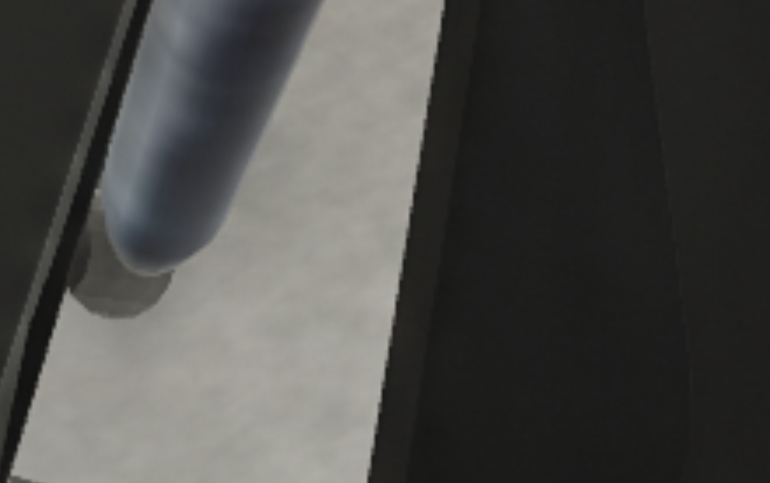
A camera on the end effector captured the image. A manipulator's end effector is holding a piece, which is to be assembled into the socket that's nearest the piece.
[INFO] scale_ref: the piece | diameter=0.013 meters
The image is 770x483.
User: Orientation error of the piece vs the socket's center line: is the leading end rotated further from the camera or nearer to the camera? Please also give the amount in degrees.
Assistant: Further, 20 degrees

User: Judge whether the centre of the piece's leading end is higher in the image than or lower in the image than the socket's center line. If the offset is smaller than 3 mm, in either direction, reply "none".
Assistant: none

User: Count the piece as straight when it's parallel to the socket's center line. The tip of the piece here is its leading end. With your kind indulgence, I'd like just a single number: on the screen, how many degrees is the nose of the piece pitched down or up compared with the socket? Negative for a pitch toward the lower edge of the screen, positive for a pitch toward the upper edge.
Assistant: -18°

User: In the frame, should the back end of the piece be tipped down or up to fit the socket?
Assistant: down

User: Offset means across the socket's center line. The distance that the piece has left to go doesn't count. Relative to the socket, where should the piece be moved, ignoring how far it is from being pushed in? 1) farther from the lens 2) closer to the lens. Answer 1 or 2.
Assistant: 2
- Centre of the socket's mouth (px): [118, 252]
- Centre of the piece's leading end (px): [145, 247]
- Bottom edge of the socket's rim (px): [114, 320]
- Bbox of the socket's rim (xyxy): [59, 187, 175, 318]
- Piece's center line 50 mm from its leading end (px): [209, 68]
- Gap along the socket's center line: 1.8 mm
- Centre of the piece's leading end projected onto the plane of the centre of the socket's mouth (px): [139, 247]
